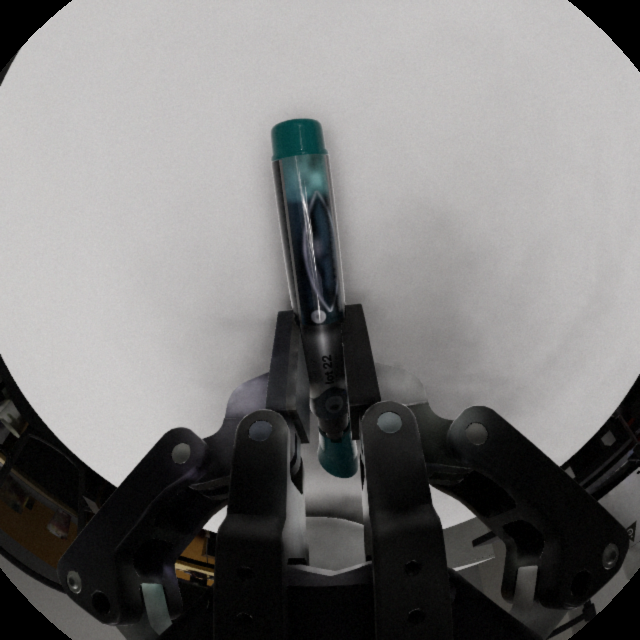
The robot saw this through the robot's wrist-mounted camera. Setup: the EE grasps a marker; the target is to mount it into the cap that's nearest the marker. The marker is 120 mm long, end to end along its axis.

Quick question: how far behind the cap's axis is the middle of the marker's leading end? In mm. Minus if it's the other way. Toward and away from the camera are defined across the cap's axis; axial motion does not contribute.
-9.7

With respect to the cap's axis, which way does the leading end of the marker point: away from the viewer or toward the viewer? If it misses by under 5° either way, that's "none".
none

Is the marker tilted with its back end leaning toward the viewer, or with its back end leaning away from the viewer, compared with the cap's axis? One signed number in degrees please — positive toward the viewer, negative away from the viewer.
-3.0

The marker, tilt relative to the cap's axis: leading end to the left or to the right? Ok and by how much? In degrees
1.4° left

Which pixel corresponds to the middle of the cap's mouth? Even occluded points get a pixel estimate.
(335, 425)

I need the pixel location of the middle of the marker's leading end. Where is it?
(337, 441)

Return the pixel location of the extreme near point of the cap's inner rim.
(337, 436)

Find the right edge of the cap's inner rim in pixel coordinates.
(349, 422)

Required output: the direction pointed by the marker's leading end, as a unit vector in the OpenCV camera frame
[0.11, 0.88, 0.46]

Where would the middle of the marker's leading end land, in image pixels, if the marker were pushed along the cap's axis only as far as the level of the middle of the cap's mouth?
(337, 441)
